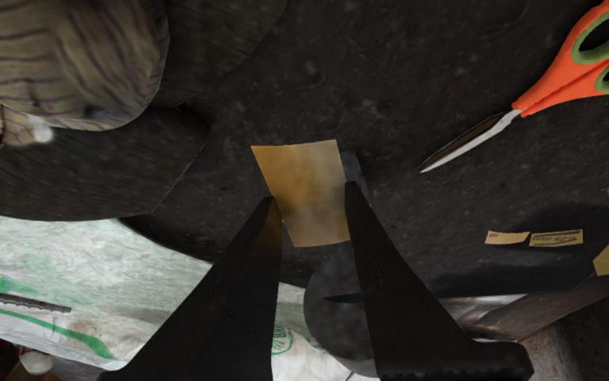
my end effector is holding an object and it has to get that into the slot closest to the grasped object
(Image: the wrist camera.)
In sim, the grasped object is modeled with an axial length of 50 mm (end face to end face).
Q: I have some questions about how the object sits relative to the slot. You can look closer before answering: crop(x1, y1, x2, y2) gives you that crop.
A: crop(160, 100, 420, 360)
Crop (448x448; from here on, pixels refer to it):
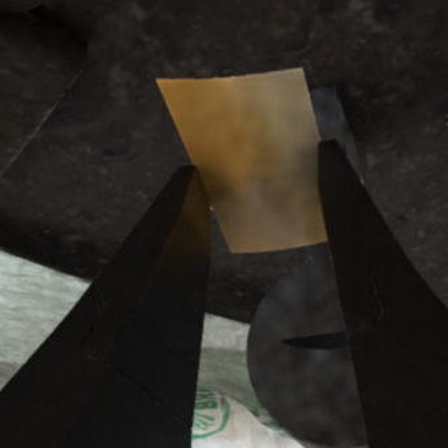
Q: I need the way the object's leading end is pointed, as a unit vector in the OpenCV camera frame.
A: [0.32, 0.78, 0.54]
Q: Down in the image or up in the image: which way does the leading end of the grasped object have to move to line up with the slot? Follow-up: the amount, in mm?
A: down, 15.5 mm
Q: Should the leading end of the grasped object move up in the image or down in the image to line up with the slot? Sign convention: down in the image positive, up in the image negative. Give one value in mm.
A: 15.5
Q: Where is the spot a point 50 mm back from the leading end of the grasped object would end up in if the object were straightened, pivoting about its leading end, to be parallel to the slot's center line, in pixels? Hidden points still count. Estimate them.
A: [208, 121]
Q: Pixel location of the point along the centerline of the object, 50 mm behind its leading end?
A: [213, 67]
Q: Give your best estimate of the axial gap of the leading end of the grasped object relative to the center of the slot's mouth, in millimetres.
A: 21.3 mm
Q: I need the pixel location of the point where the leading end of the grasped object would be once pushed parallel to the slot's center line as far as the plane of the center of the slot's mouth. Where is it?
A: [311, 285]
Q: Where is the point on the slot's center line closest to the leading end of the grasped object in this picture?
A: [320, 306]
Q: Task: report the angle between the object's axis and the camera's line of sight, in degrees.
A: 49°
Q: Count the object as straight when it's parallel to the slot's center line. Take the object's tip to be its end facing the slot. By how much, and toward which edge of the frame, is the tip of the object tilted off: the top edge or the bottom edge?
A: 18° toward the bottom edge
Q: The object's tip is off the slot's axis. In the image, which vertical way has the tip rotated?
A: Down
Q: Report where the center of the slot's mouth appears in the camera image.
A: [342, 340]
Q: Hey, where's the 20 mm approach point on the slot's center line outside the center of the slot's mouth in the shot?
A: [322, 308]
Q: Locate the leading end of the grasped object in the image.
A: [287, 248]
